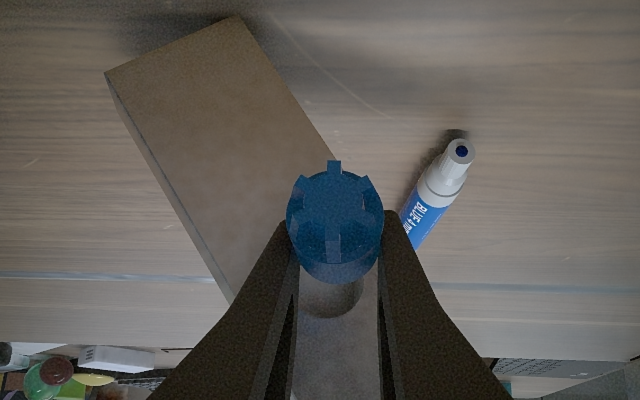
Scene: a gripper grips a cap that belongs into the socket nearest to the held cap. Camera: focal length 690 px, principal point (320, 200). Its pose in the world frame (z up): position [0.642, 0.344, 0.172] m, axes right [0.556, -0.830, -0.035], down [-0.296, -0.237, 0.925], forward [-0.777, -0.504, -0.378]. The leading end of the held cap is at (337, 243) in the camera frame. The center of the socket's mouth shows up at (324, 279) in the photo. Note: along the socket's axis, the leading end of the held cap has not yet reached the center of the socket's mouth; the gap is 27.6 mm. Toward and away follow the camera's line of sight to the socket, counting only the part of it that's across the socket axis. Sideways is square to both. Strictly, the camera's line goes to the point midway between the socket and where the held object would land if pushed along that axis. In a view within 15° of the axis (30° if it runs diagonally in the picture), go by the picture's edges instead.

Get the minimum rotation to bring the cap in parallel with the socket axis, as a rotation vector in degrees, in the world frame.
[-2, 3, -8]
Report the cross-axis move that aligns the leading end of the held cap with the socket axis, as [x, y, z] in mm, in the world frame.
[0.1, -0.2, 0.2]
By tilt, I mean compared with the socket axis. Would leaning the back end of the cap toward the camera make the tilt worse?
Yes
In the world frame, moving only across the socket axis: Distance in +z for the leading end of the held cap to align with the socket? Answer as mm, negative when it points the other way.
0
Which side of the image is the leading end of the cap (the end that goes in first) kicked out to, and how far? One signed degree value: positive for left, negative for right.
-7°
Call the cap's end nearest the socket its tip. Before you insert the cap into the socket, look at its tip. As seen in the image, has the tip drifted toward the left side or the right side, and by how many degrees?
The right side, 7 degrees
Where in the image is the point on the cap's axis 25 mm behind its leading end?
(333, 206)
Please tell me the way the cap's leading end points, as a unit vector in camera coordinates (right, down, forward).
[0.05, 0.32, 0.95]
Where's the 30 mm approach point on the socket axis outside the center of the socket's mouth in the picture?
(340, 240)
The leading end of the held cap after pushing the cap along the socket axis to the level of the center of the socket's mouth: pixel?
(323, 278)
